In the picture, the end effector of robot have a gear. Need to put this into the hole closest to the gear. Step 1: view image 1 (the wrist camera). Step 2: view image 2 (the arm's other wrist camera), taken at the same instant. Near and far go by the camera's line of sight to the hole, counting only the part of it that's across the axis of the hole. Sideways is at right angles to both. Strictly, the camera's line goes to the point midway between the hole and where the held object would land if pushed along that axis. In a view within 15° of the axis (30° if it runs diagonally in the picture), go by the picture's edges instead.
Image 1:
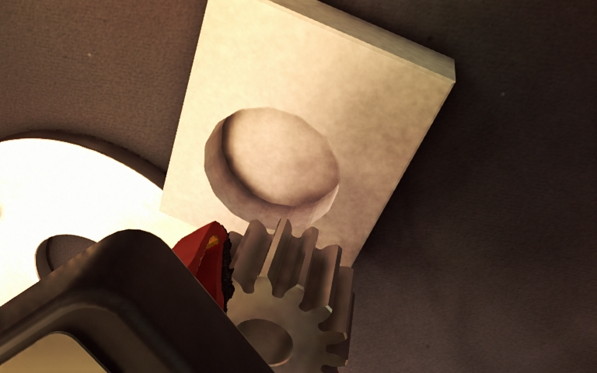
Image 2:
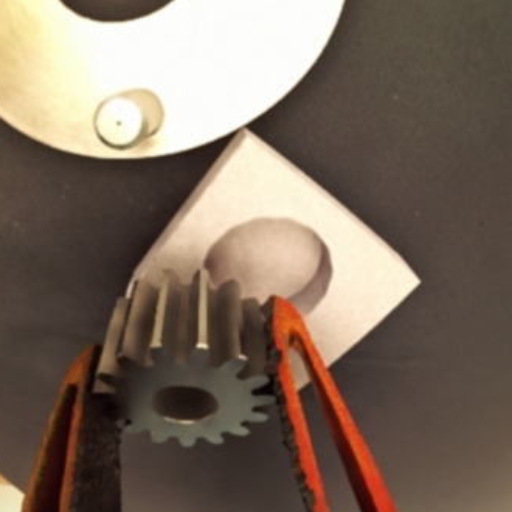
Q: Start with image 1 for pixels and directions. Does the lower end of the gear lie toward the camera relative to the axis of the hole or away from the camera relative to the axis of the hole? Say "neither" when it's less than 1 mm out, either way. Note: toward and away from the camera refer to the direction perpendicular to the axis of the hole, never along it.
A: away
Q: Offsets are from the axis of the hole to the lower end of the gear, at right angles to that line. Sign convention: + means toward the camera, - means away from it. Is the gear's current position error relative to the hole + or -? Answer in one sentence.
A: The error is -.
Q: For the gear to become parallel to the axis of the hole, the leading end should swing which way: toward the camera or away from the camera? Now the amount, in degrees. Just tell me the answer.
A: toward, 4 degrees
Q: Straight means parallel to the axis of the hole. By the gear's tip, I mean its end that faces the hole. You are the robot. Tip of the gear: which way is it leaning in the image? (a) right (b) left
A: b
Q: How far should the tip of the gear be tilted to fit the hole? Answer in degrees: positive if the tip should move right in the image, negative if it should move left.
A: +2°
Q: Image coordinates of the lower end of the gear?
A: (282, 279)
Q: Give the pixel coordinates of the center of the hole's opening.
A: (269, 172)
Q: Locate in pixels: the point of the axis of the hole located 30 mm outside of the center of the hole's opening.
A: (237, 228)
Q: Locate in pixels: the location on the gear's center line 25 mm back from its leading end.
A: (263, 342)
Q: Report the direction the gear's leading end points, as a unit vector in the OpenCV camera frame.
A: [0.17, -0.46, 0.87]
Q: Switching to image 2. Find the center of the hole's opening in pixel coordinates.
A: (267, 278)
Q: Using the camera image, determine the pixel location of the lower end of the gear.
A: (188, 329)
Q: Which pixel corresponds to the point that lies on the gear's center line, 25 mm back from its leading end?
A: (184, 404)
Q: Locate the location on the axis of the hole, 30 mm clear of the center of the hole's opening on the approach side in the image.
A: (279, 340)
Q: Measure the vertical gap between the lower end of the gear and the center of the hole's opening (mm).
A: 22.0 mm
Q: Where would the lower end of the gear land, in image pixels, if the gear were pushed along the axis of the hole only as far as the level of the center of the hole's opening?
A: (193, 285)
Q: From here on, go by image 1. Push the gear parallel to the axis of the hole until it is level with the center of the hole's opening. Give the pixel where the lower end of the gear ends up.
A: (300, 235)
